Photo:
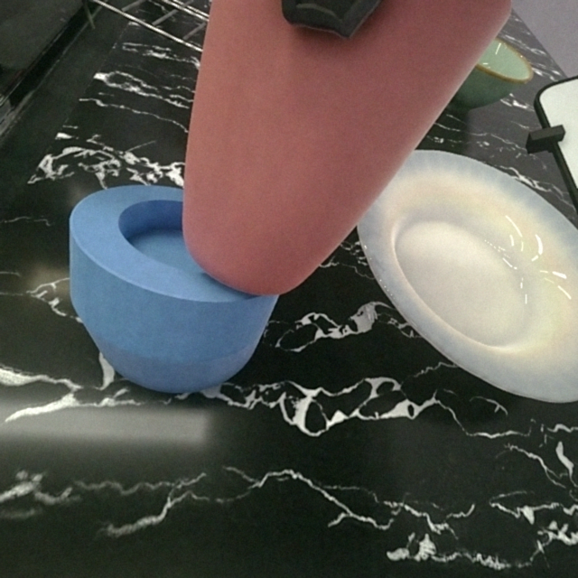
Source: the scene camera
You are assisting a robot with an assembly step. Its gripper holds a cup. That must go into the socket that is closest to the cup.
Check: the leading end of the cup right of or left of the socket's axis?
right

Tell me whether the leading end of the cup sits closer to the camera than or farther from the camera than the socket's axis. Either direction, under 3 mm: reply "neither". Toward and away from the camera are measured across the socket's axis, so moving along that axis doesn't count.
closer

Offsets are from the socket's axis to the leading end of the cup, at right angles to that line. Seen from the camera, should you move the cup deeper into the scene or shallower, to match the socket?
Deeper

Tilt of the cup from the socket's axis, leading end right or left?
left

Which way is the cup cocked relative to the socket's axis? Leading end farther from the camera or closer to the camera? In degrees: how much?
0°

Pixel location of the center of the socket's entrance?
[193, 232]

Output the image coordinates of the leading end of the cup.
[243, 258]

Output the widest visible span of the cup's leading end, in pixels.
119

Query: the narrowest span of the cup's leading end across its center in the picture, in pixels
59

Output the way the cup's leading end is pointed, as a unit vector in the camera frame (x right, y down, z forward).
[-0.42, 0.74, 0.52]

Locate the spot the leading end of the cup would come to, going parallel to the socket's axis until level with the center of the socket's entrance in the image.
[242, 262]
